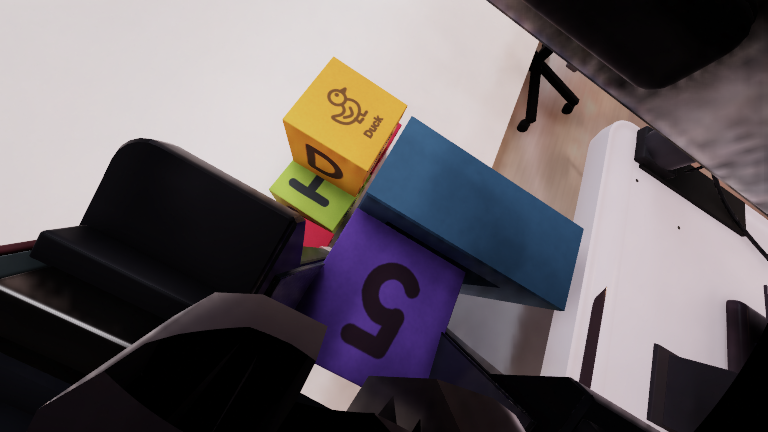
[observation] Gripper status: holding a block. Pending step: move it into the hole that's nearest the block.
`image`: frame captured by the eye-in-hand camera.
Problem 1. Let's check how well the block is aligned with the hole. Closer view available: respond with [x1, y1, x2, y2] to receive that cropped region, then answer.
[260, 80, 560, 380]
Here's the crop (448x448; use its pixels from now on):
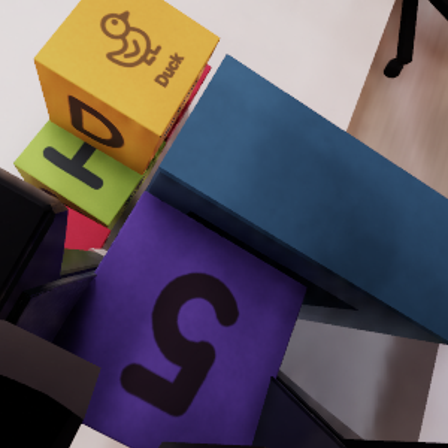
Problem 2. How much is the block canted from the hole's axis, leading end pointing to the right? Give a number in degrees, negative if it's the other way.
-1
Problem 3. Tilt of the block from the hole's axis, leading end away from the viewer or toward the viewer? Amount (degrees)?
away, 4 degrees
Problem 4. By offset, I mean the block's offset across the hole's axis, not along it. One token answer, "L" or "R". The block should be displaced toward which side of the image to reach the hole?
R
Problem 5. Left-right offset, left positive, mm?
13.1 mm
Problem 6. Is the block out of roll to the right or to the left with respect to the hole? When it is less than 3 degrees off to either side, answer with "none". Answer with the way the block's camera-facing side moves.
none
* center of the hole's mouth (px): (238, 266)
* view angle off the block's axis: 74 degrees
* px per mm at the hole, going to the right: 3.2
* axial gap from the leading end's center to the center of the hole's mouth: 2.3 mm
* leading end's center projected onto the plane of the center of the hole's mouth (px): (201, 247)
